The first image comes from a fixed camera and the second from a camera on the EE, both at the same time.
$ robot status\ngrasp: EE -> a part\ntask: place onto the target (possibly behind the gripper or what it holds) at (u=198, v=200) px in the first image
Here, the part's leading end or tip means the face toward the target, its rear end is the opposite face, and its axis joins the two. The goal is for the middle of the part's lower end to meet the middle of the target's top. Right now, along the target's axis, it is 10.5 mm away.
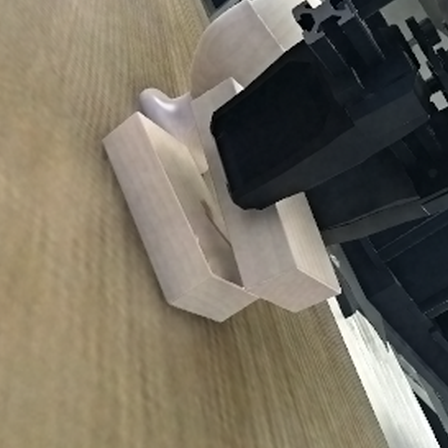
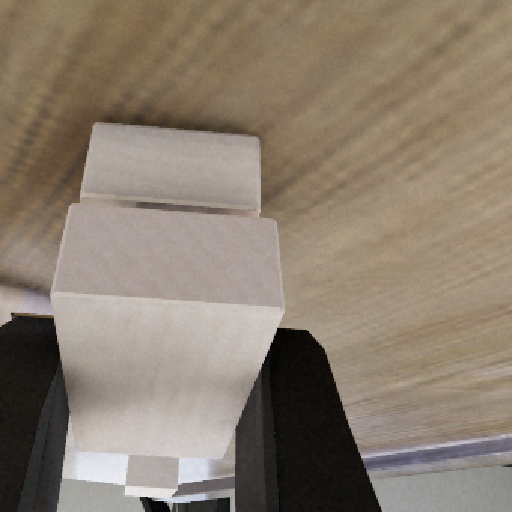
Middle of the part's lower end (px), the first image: (239, 205)
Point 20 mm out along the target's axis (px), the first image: (253, 160)
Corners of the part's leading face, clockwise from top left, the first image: (188, 102), (236, 141), (294, 314), (243, 291)
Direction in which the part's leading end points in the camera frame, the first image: [-0.79, 0.44, 0.43]
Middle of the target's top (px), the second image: (164, 278)
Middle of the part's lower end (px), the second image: (162, 313)
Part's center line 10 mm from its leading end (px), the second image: (159, 369)
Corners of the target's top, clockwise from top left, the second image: (76, 196), (263, 211), (222, 332), (100, 322)
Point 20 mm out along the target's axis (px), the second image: (155, 383)
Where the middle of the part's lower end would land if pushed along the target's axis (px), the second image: (167, 258)
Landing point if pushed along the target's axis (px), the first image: (210, 226)

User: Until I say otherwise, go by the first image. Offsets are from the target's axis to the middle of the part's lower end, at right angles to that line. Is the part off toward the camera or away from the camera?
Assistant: toward the camera

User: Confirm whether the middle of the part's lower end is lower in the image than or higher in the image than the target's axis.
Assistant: Lower

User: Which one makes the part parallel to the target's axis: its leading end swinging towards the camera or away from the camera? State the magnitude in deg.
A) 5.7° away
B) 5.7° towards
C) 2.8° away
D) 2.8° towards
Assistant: B

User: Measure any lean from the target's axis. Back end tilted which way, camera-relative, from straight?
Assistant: Toward the camera.

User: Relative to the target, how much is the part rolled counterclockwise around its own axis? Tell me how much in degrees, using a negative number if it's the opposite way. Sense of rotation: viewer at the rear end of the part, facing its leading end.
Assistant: -0.9

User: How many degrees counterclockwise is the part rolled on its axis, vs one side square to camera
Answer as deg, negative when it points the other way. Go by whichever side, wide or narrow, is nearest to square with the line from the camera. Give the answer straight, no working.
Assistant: -30.1

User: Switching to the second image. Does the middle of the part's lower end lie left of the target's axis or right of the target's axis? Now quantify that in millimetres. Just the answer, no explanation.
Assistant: Right, 0.2 mm

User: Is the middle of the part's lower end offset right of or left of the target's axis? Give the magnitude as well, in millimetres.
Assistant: Right, 0.2 mm
